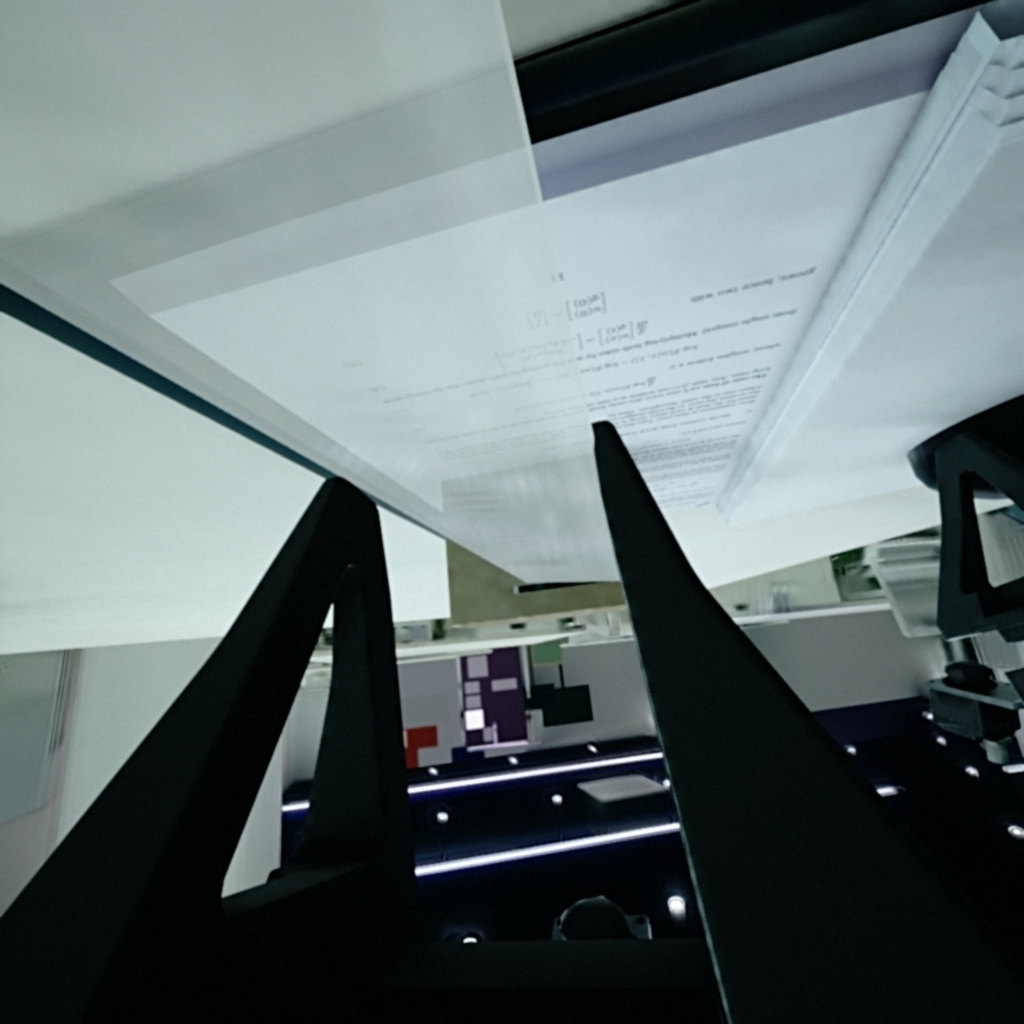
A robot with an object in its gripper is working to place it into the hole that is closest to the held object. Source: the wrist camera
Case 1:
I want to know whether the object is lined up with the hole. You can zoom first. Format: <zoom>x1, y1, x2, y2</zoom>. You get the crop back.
<zoom>430, 420, 670, 660</zoom>
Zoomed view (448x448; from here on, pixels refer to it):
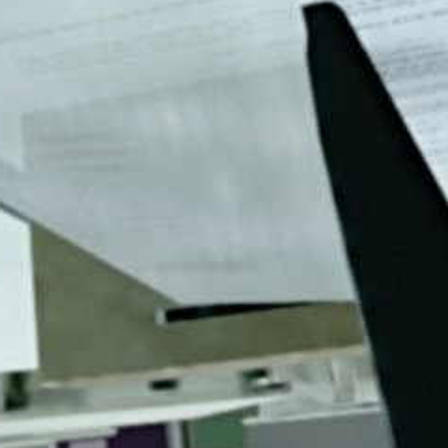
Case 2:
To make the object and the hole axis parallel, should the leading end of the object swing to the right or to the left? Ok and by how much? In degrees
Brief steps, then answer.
Leading end at [269, 297]
50 mm back along its center line: [237, 265]
If it were straight, that would be at [232, 265]
The difference has a component of 5.5 px to the right
At about 5.22 px/mm, that's 5.5 / 5.22 = 1.1 mm
Its tail end leans asin(1.1 / 50) = 1° that way, so its leading end points to the left
Answer: Right, 1 degree
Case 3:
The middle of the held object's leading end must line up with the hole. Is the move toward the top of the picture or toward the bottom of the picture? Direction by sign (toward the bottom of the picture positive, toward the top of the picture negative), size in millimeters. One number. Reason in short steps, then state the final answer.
Leading end at [269, 297], hole at [253, 304]
Gap along the axis ≈ 2.9 mm
Pushed straight in, it lands at [270, 299]
Its miss has a component of 5.2 px toward the top of the picture
Scale that way ≈ 4.15 px/mm
Offset = 5.2 / 4.15 = 1.3 mm
Answer: 1.3
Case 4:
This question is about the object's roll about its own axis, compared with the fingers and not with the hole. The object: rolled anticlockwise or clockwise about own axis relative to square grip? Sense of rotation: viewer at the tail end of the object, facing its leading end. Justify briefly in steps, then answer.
Across its leading end, its midline runs from [180, 299] to [361, 295]
Square in the fingers, that would run from [181, 311] to [360, 283]
So it's rolled about 7° clockwise
Answer: Clockwise
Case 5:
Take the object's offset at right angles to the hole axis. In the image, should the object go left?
Yes
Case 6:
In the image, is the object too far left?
No
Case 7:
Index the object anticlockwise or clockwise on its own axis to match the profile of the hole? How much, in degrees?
Anticlockwise, 6 degrees
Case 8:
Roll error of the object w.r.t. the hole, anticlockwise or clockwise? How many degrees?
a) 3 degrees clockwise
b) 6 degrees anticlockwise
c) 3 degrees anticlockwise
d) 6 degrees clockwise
d
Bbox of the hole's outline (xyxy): [163, 285, 347, 323]
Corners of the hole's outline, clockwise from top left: [163, 309], [344, 285], [347, 299], [165, 323]
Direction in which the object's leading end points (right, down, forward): [0.23, 0.25, 0.94]
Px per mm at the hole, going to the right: 4.1
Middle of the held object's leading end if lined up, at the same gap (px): [251, 303]
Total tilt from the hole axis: 1 degree
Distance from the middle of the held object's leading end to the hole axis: 4.5 mm
